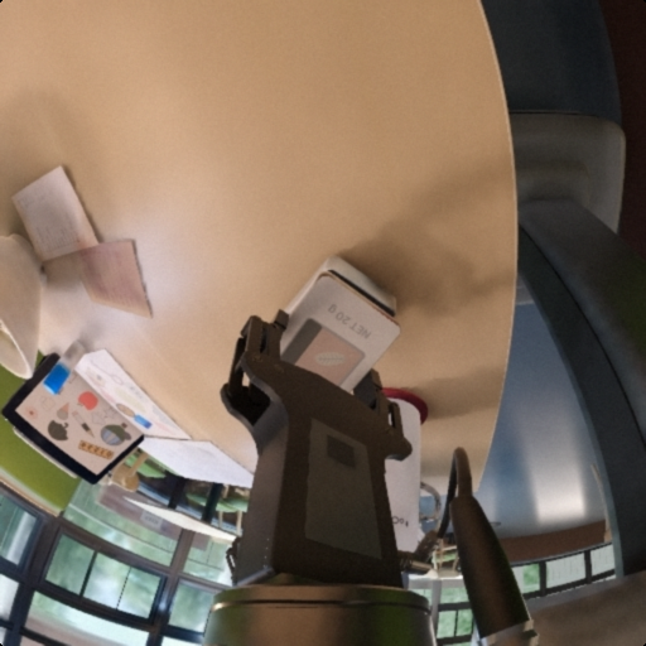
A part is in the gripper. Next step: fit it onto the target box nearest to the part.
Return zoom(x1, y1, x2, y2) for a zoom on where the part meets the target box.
zoom(230, 220, 470, 460)
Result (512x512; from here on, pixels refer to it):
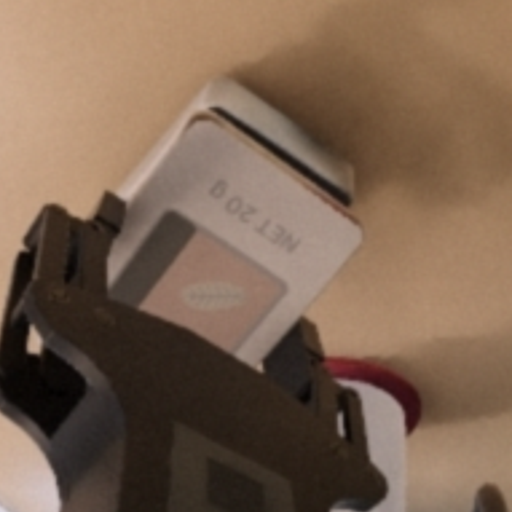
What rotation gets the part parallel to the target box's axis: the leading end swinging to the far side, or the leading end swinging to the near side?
near side
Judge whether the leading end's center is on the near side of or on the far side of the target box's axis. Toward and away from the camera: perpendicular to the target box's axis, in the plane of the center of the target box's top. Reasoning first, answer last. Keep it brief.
Leading end at [195, 278], target box at [207, 230]
Gap along the axis ≈ 28.0 mm
Pushed straight on, it lands at [209, 217]
Its miss has a component of 13.4 px to the near side
Scale that way ≈ 2.15 px/mm
Offset = 13.4 / 2.15 = 6.2 mm
Final answer: near side
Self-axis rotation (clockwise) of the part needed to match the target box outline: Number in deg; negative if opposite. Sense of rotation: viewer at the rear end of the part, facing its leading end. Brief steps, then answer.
Across its leading end, its midline runs from [110, 223] to [275, 328]
Matched to the target box, that would run from [110, 222] to [275, 328]
So it's rolled about 0°
Final answer: 0
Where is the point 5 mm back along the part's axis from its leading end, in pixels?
[196, 285]
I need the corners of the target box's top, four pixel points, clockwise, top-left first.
[210, 96], [361, 201], [204, 327], [75, 255]
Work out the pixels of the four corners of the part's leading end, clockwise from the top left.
[198, 100], [365, 221], [194, 420], [36, 329]
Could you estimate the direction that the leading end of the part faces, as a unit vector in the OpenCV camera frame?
[-0.02, -0.35, 0.94]
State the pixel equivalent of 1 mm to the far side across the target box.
2.1
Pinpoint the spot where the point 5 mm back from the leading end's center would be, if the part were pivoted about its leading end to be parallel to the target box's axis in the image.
[193, 290]
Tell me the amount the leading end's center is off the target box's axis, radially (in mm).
6.2
